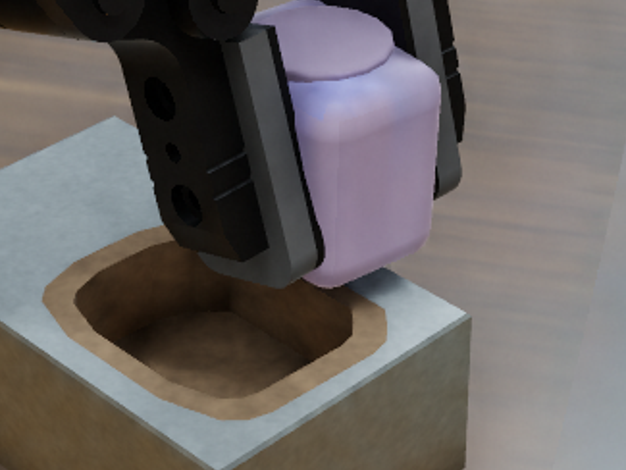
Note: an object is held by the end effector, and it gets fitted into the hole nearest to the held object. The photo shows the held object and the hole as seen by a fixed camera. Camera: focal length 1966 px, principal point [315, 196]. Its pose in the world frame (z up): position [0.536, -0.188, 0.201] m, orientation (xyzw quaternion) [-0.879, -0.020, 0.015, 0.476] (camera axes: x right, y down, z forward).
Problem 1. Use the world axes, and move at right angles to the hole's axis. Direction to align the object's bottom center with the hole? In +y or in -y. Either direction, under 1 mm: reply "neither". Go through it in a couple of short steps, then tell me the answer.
Move right ≈ -15.9 mm, along [1.00, 0.09, 0.00]
Move away from the camera ≈ -12.6 mm, along [-0.09, 1.00, 0.00]
y: -15.9 × 0.09 + -12.6 × 1.0 = -14.0 mm
So: -y

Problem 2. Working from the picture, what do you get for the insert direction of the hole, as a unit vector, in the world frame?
[0.00, 0.00, -1.00]

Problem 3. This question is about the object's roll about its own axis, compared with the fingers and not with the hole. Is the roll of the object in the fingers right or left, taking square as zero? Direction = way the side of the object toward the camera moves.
left

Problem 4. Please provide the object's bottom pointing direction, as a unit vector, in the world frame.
[-0.01, 0.02, -1.00]

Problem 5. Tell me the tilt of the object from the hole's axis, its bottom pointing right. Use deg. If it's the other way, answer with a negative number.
-1

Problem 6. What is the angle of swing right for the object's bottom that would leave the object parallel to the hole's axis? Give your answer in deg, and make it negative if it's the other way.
1

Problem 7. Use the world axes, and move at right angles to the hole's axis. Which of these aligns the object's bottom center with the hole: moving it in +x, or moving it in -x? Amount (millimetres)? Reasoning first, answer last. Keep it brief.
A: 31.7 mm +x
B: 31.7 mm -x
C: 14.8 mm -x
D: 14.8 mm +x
Move right ≈ -15.9 mm, along [1.00, 0.09, 0.00]
Move away from the camera ≈ -12.6 mm, along [-0.09, 1.00, 0.00]
x: -15.9 × 1.0 + -12.6 × -0.09 = -14.8 mm
So: C

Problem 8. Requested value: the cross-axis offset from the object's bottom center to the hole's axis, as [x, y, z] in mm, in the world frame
[-14.7, -14.0, 0.0]

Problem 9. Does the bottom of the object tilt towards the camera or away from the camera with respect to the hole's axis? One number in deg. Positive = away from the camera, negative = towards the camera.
1

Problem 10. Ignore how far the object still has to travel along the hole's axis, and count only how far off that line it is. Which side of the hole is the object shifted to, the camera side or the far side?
The far side, 12.6 mm.

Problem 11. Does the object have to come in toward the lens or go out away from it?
in

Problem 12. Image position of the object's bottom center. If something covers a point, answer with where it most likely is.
[314, 231]

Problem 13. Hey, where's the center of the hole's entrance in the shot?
[209, 311]

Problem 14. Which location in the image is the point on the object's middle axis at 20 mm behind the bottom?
[315, 119]

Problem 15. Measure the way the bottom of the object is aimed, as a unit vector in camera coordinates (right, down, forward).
[-0.01, 0.83, 0.56]

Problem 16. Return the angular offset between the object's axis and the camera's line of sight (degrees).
55

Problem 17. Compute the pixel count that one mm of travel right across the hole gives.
6.8

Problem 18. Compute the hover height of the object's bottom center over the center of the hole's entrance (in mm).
5.1

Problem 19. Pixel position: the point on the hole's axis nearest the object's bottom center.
[208, 283]

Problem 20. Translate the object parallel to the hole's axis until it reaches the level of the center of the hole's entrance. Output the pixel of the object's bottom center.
[314, 259]
